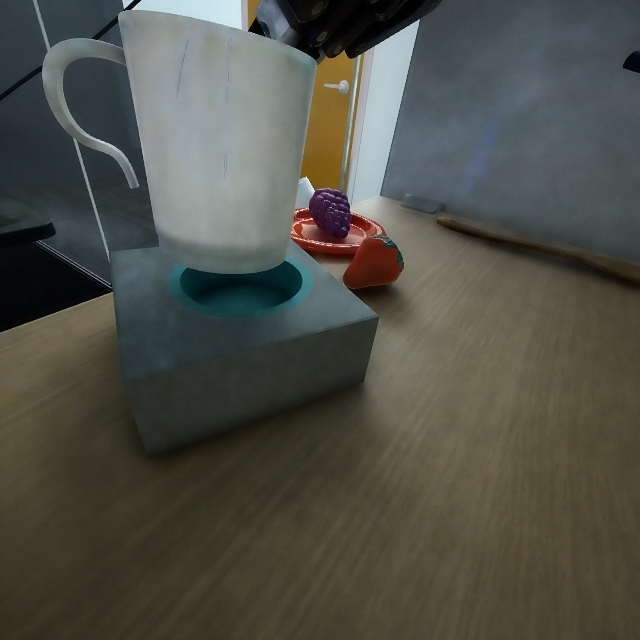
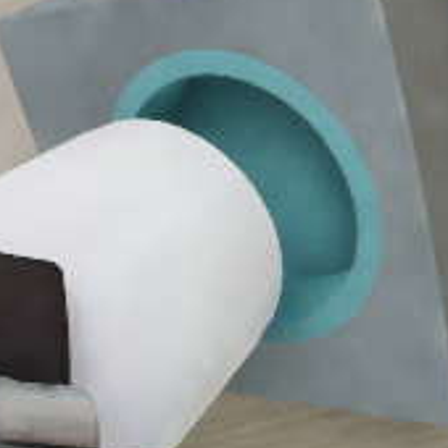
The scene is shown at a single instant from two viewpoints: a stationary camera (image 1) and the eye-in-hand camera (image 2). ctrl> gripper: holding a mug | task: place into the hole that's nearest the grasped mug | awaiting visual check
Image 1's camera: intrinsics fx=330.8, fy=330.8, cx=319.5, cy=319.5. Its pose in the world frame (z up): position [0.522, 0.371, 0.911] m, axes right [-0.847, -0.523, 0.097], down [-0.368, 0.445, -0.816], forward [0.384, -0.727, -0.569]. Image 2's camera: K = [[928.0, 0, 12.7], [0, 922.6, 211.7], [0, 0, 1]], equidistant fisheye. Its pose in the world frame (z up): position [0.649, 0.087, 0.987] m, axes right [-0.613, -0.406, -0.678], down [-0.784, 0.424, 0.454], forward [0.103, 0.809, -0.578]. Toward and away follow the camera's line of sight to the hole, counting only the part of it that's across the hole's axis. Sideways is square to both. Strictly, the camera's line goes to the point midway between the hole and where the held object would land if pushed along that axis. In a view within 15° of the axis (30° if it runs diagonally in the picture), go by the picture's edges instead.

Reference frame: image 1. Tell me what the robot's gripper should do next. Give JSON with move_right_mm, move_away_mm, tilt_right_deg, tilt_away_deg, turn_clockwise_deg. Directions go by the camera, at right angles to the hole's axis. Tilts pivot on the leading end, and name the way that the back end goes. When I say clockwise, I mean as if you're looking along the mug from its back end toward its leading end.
{"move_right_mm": 8.2, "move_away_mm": 3.4, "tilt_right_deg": -4, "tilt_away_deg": -3, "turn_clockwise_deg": 0}
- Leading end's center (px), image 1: (226, 248)
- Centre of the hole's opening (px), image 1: (243, 277)
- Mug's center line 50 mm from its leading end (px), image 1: (227, 140)
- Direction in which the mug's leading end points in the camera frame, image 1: [-0.16, 0.85, 0.51]
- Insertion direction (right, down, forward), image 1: [-0.10, 0.82, 0.57]
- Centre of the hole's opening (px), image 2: (234, 205)
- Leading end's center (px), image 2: (163, 244)
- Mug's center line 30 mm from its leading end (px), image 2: (92, 306)
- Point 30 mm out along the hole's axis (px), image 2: (164, 265)
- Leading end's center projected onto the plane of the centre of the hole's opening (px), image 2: (206, 208)
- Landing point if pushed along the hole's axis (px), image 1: (228, 280)
